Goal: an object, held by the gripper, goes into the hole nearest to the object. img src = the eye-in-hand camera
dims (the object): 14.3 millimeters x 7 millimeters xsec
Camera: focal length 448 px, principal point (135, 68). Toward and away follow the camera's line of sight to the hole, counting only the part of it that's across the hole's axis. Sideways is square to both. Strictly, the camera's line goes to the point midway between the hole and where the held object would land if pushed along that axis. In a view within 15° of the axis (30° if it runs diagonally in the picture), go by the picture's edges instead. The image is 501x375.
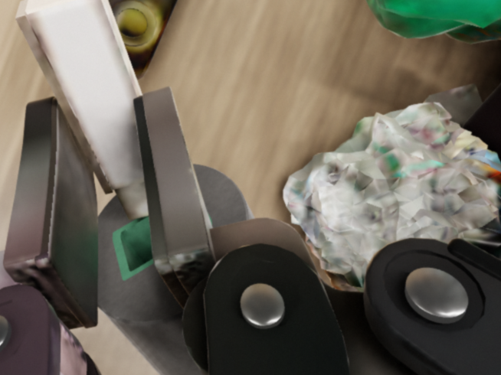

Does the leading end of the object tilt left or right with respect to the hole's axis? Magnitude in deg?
7 degrees left

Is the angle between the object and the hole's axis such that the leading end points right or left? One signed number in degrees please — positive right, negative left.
-7

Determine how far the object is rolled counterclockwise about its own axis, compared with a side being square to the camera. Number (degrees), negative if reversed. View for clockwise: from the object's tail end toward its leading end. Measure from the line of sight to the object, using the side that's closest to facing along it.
-13

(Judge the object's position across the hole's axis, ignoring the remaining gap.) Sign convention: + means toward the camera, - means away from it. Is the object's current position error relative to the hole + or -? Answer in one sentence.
The error is -.

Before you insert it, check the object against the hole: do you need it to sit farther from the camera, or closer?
Closer

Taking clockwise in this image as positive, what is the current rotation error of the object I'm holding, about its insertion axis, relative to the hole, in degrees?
+12°

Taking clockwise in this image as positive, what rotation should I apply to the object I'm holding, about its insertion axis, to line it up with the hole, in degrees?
-12°

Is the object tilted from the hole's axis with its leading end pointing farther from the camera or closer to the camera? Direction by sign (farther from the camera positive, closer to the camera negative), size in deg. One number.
9

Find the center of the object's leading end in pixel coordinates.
(151, 207)

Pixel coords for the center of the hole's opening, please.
(160, 231)

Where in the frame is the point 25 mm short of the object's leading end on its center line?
(119, 134)

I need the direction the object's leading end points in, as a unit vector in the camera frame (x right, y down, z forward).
[0.28, 0.78, 0.57]

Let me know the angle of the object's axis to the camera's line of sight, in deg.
39

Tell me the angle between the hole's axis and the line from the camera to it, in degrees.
44

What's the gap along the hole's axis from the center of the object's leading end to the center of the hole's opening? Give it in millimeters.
1 mm

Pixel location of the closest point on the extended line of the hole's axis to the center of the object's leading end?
(158, 227)

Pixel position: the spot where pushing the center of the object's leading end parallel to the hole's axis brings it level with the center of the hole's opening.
(153, 210)
